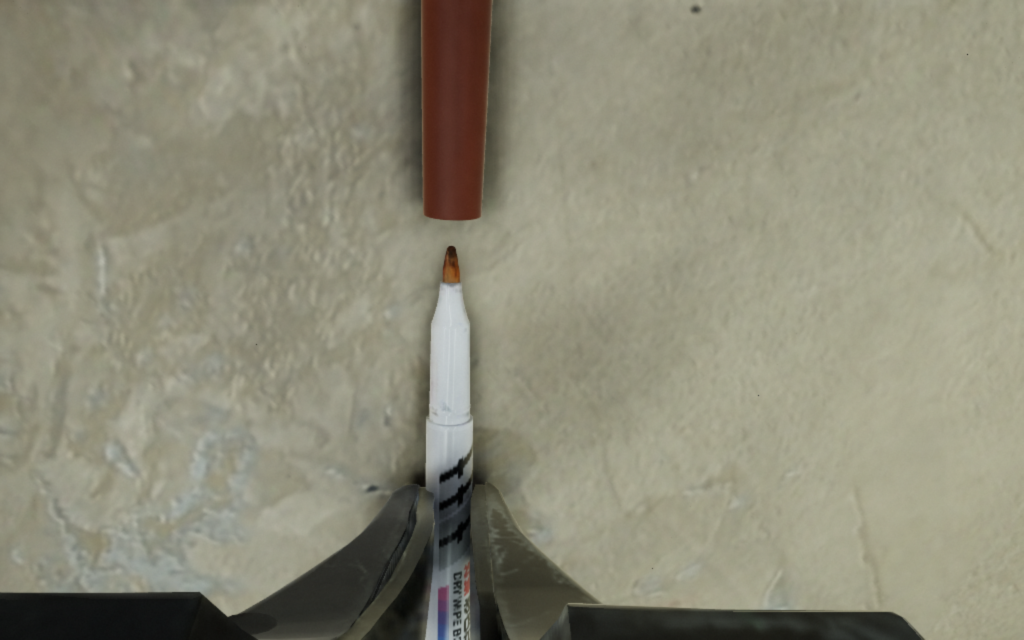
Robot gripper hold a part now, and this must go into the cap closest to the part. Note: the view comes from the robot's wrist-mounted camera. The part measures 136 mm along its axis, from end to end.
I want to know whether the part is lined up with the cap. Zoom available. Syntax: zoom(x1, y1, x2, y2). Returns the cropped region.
zoom(310, 180, 540, 410)
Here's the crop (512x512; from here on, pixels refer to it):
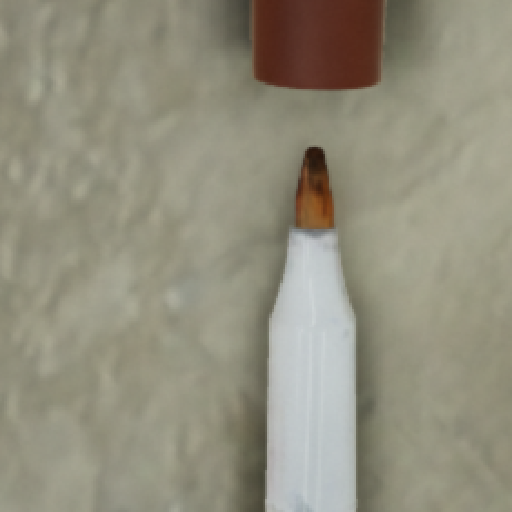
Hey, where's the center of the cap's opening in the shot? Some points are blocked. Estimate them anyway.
(317, 78)
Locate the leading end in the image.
(314, 146)
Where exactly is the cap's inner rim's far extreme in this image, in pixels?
(317, 68)
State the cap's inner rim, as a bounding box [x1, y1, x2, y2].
[260, 68, 372, 89]
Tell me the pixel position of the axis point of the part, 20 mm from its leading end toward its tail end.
(312, 362)
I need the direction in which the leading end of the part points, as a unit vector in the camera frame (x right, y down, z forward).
[0.03, -0.97, -0.22]
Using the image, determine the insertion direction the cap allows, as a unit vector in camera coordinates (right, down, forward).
[0.05, -0.94, -0.33]
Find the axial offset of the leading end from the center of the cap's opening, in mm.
7.5
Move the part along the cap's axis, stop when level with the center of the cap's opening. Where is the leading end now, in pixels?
(316, 63)
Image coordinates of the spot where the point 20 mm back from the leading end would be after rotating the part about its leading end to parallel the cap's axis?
(310, 354)
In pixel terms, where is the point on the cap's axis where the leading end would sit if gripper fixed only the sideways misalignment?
(315, 165)
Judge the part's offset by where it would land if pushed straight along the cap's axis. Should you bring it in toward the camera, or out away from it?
In toward the camera
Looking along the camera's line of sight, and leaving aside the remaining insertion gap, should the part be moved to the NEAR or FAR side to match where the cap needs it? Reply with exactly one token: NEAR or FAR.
NEAR
